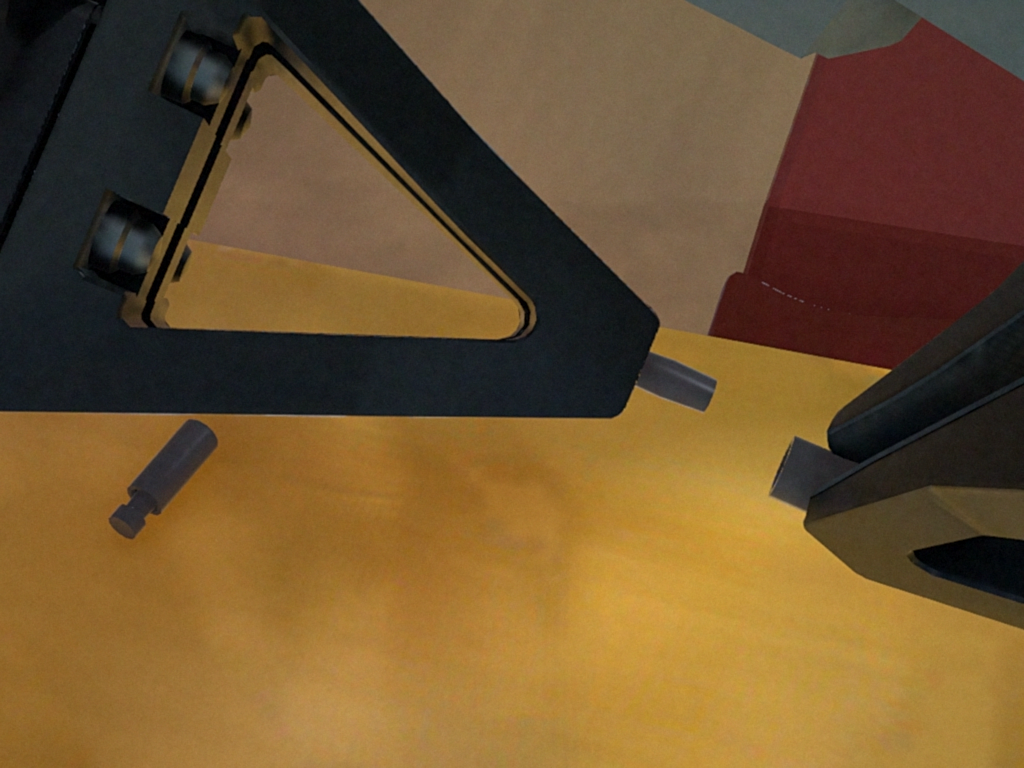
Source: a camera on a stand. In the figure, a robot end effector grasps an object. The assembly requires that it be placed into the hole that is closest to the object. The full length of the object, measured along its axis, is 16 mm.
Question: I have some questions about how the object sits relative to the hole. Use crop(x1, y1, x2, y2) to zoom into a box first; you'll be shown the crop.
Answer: crop(620, 320, 860, 560)
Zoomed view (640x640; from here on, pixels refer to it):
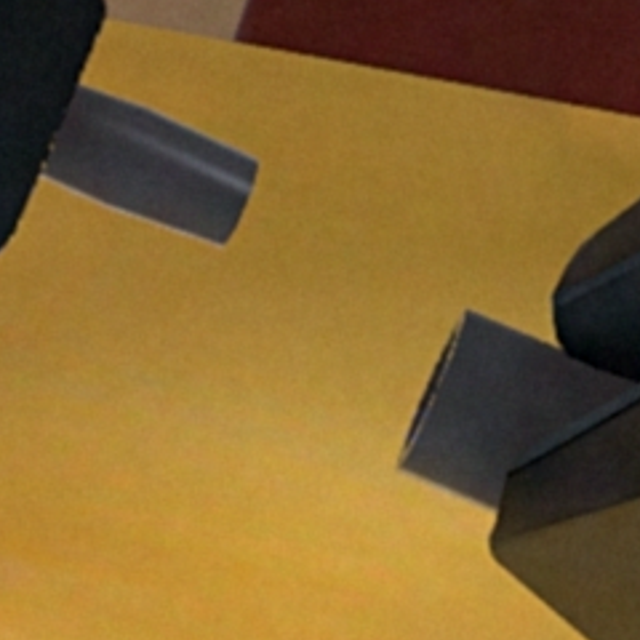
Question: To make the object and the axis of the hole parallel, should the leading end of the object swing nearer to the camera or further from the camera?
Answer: nearer
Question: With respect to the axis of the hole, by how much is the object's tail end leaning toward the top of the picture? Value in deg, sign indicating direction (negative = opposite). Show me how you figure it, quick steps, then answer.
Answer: Leading end at (239, 203)
10 mm back along its center line: (48, 125)
If it were straight, that would be at (49, 120)
The difference has a component of 5.4 px toward the bottom of the picture
At about 20.71 px/mm, that's 5.4 / 20.71 = 0.3 mm
Its tail end leans asin(0.3 / 10) = 2° that way, so its leading end points toward the top of the picture
=> -2
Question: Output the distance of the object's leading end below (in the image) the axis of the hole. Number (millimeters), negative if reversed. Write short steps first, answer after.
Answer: Leading end at (239, 203), hole at (431, 391)
Gap along the axis ≈ 12.0 mm
Pushed straight in, it lands at (471, 303)
Its miss has a component of 96.1 px toward the top of the picture
Scale that way ≈ 20.85 px/mm
Offset = 96.1 / 20.85 = 4.6 mm
=> -4.6
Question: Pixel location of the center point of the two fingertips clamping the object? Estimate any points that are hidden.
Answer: (32, 122)
